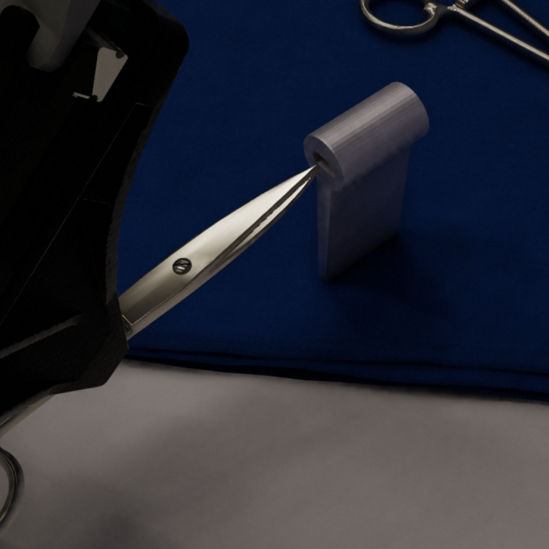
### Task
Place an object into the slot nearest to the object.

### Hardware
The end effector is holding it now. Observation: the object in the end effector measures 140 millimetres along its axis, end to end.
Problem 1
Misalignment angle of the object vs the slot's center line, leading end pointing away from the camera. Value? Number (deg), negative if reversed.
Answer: -7
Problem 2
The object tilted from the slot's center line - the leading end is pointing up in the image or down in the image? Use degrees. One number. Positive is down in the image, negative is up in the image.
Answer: -5
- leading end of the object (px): [318, 166]
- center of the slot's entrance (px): [323, 163]
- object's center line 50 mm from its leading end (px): [175, 278]
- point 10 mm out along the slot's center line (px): [295, 181]
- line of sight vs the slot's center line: 65°
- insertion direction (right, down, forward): [0.77, -0.52, 0.37]
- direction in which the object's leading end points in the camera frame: [0.76, -0.60, 0.25]
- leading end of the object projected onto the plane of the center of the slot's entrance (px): [323, 163]
